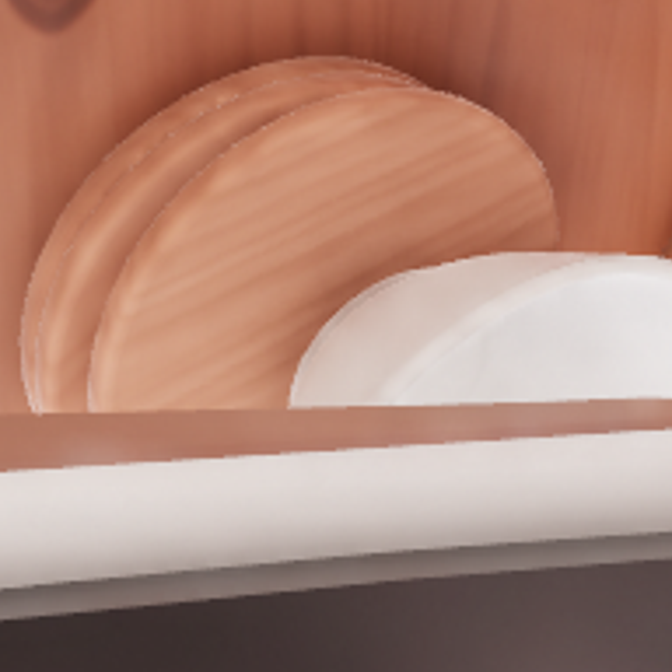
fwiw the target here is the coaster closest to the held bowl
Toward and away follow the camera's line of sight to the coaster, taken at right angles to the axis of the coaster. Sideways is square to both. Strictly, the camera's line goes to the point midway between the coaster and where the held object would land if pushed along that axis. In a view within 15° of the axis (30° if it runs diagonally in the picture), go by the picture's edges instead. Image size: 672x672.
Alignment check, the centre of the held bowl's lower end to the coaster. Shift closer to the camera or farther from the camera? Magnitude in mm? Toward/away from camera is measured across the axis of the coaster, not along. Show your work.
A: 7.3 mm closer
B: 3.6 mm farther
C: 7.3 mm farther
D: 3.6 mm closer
Leading end at (392, 368), coaster at (355, 338)
Gap along the axis ≈ 4.3 mm
Pushed straight on, it lands at (379, 354)
Its miss has a component of 28.3 px farther from the camera
Scale that way ≈ 3.89 px/mm
Offset = 28.3 / 3.89 = 7.3 mm
So: A
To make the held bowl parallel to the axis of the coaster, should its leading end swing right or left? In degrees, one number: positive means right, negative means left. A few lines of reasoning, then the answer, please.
Leading end at (392, 368)
10 mm back along its center line: (425, 401)
If it were straight, that would be at (424, 401)
The difference has a component of 0.2 px right
At about 6.11 px/mm, that's 0.2 / 6.11 = 0.0 mm
Its back end leans asin(0.0 / 10) = 0° that way
So: 0
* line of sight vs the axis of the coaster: 48°
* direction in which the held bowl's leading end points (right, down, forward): [-0.60, -0.49, 0.64]
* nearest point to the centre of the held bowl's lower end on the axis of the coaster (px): (368, 352)
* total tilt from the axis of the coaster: 1°
